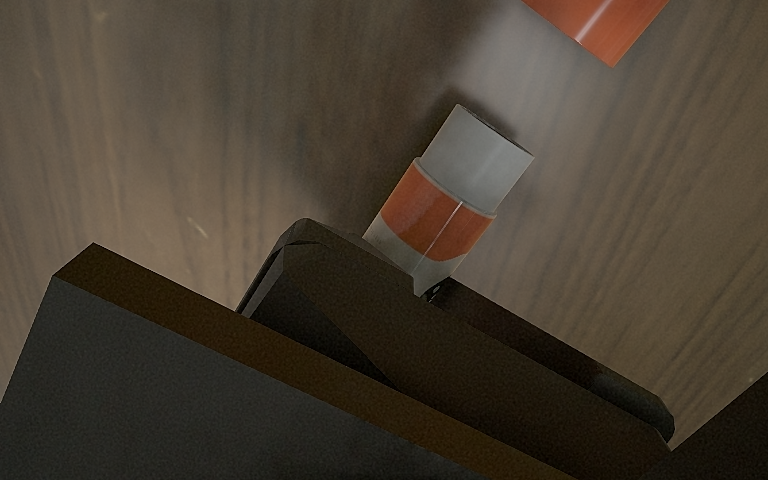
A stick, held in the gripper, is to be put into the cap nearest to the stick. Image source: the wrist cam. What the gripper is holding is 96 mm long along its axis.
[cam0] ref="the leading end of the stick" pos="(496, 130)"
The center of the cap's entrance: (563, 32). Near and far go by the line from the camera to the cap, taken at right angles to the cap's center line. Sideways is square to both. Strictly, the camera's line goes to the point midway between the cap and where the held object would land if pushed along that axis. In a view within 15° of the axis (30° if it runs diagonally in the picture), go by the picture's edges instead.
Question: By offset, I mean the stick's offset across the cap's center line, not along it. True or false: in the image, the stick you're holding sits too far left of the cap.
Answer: False
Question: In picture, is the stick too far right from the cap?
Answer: Yes
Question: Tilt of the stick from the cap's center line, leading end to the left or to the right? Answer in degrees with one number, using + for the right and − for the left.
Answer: -3
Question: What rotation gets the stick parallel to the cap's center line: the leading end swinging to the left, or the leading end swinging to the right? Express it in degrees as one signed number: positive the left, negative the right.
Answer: -3
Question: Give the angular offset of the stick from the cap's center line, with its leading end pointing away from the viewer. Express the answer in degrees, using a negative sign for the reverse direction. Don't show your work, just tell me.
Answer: 10
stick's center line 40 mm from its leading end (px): (410, 249)
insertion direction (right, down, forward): [0.52, -0.70, -0.50]
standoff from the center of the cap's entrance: 26.8 mm
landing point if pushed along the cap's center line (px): (569, 36)
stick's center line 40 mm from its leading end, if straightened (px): (411, 238)
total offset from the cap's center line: 2.5 mm
